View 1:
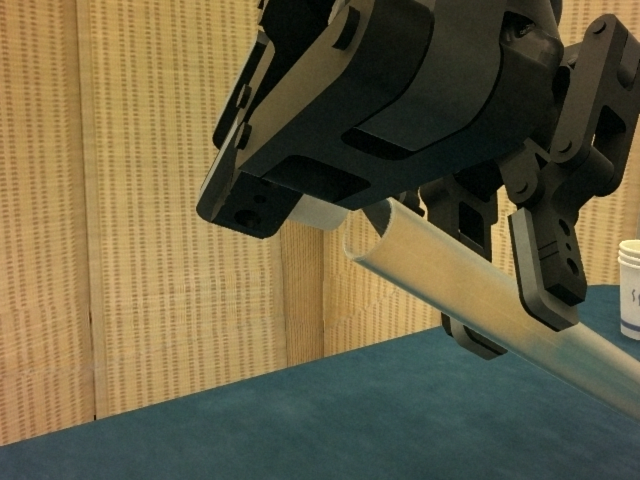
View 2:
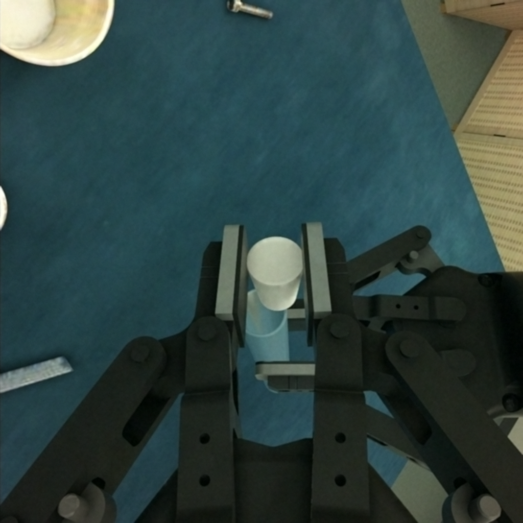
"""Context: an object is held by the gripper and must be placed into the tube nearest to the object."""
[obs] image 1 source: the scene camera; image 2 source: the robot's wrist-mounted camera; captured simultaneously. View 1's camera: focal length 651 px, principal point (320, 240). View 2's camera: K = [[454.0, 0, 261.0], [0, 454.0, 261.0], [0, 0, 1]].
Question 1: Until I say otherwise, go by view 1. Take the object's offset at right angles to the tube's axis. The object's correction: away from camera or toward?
Toward the camera.
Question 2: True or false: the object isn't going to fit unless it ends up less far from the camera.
True
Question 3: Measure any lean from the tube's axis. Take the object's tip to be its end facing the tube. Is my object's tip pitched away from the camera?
No.
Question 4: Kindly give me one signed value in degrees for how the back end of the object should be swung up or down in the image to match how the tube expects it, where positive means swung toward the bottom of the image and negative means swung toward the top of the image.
-7°
